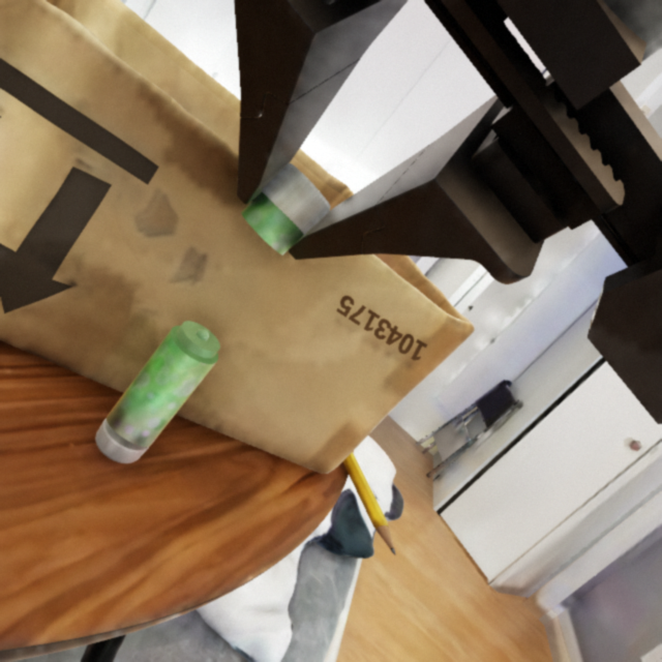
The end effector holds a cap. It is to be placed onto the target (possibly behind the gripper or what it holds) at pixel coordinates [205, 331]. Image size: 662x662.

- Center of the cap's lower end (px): (262, 234)
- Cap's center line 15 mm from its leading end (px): (296, 200)

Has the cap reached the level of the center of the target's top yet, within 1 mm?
No
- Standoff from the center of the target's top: 37.6 mm
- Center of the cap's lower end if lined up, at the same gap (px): (273, 246)
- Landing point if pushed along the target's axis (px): (194, 319)
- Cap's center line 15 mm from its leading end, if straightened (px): (291, 196)

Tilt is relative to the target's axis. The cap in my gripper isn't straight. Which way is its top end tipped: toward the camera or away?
Away from the camera.

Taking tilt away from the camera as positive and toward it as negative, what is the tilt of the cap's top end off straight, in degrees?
+7°

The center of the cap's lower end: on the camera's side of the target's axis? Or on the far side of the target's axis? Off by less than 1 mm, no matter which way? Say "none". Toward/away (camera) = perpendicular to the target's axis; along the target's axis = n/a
Far side

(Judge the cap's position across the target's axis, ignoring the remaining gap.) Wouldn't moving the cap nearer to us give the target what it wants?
Yes

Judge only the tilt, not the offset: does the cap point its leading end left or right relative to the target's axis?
Left

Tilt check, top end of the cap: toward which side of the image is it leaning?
Right
